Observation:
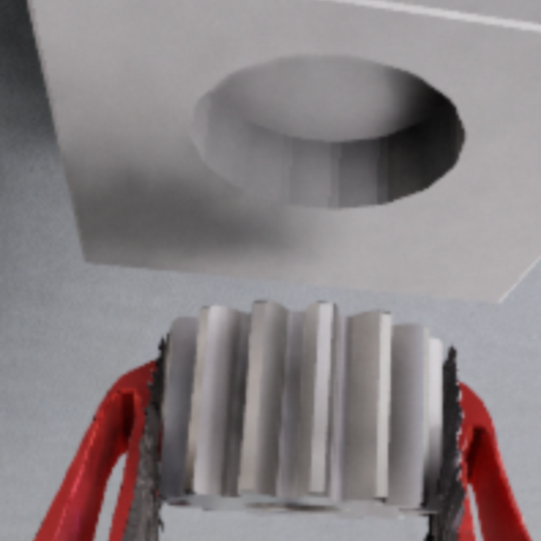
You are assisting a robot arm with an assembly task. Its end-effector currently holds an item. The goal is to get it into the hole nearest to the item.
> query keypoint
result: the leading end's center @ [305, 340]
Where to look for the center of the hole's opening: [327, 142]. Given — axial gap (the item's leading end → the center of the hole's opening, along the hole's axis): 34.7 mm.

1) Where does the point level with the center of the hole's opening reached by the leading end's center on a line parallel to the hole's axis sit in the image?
[313, 150]
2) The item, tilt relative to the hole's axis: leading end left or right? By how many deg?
right, 1°
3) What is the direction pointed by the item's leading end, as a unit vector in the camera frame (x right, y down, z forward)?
[0.04, -0.95, 0.30]
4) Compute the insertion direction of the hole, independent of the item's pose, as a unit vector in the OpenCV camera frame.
[0.03, -0.92, 0.39]
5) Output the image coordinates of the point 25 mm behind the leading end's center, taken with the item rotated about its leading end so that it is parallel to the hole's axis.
[297, 502]
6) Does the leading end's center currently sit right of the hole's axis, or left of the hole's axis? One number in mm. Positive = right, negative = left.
-2.3
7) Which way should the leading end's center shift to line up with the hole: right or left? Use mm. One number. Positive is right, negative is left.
2.3
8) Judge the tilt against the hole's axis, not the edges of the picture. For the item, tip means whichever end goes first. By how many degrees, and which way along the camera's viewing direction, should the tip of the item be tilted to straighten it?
5° away from the camera
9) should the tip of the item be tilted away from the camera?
yes
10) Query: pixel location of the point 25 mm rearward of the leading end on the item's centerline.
[295, 504]
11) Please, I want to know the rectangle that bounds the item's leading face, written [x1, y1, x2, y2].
[168, 299, 441, 371]
